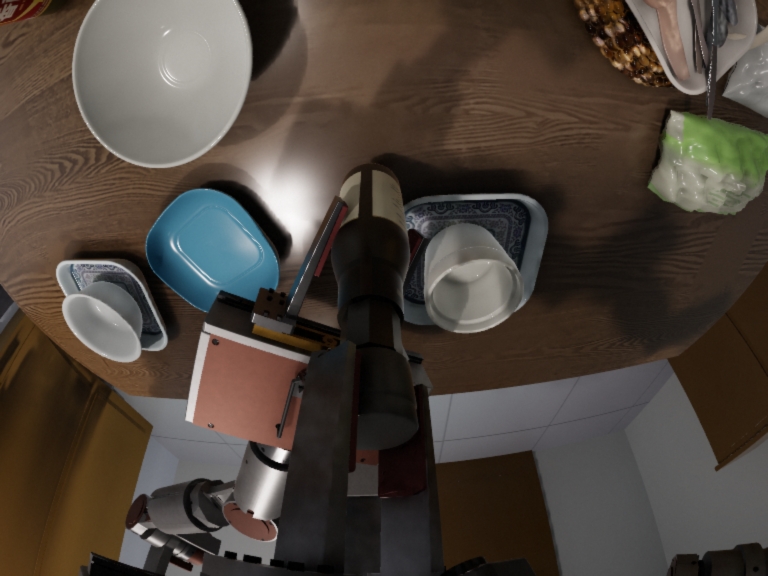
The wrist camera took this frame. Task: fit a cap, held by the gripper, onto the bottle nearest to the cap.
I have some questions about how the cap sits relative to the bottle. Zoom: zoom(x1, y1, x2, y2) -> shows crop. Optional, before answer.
zoom(290, 310, 440, 460)
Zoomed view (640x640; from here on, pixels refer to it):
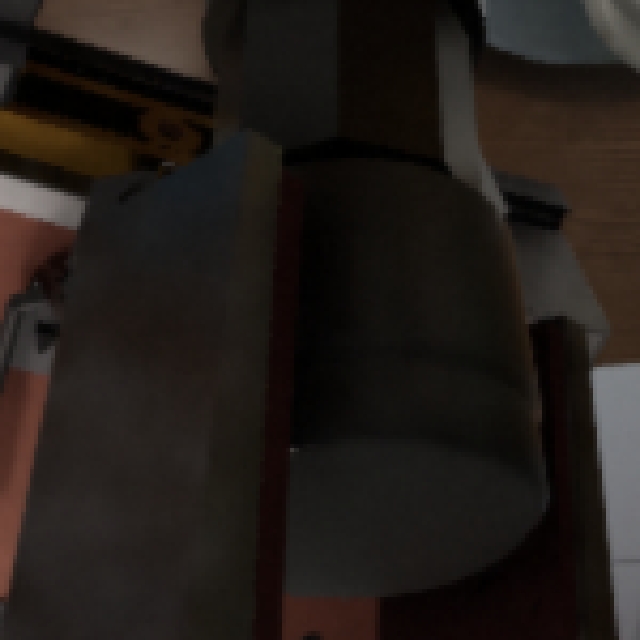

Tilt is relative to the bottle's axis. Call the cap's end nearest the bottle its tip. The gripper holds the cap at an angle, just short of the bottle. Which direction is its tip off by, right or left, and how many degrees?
Left, 3 degrees

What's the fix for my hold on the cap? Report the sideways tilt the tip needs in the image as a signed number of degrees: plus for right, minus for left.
3°

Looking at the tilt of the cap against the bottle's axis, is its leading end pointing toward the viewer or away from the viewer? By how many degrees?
away, 1 degree

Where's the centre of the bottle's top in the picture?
[345, 224]

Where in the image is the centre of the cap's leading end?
[344, 268]

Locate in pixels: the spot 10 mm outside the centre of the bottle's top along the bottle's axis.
[347, 313]

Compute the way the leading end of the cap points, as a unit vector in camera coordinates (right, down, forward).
[-0.09, -0.64, 0.76]

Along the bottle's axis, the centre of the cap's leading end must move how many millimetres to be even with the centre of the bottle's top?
5.3 mm

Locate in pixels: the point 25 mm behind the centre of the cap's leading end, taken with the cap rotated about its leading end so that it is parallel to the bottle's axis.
[347, 514]

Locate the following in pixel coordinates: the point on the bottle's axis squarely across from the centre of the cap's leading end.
[346, 270]

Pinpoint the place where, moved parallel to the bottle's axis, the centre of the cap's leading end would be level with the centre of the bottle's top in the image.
[343, 222]
